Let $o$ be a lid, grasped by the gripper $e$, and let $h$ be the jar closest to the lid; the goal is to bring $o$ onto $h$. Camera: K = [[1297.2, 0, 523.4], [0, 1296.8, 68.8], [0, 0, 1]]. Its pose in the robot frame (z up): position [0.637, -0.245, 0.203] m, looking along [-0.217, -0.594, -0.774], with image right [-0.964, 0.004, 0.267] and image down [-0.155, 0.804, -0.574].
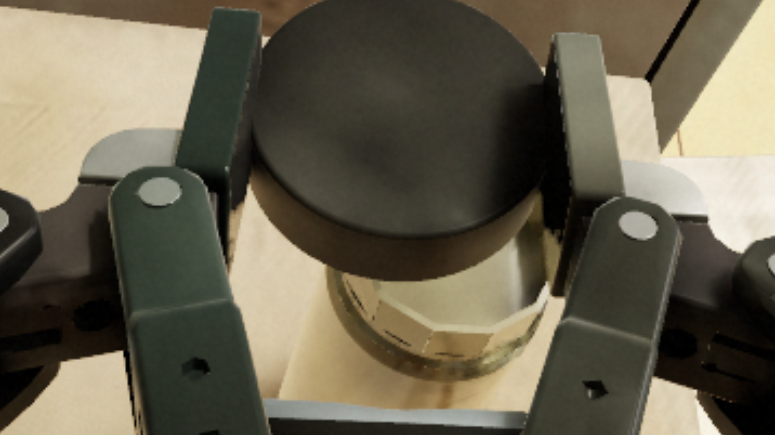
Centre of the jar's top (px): x=459, y=231
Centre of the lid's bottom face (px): x=395, y=151
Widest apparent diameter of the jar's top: 219 px
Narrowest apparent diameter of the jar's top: 188 px
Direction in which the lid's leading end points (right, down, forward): [-0.18, 0.61, 0.77]
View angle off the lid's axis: 34.8 degrees

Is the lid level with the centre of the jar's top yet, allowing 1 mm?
No
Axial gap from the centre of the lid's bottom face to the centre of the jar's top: 34.7 mm
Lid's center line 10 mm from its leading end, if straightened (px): x=408, y=117
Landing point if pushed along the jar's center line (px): x=359, y=252
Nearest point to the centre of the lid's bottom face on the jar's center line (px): x=506, y=132

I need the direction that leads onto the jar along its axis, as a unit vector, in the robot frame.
[0.00, 0.00, -1.00]

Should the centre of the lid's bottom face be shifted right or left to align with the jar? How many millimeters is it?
15.5 mm right

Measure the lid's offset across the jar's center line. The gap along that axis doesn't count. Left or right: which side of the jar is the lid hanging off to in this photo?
left

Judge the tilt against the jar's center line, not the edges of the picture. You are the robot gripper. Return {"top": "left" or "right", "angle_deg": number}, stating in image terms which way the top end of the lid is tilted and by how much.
{"top": "left", "angle_deg": 5.2}

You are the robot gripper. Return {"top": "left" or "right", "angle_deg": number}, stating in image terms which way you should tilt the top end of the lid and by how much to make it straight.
{"top": "right", "angle_deg": 5.2}

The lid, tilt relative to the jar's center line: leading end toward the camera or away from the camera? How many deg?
0.4 degrees toward

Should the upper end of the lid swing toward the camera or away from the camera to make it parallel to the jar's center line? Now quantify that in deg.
0.4 degrees toward

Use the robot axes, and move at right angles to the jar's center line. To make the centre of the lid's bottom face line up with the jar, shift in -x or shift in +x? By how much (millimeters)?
18.4 mm -x

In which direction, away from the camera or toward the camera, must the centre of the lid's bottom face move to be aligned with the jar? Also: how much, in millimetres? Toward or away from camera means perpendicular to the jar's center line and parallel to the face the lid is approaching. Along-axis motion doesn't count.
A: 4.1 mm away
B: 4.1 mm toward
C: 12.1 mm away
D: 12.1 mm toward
C

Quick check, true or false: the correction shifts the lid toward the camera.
False

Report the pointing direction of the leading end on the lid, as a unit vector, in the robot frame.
[-0.08, 0.03, -1.00]
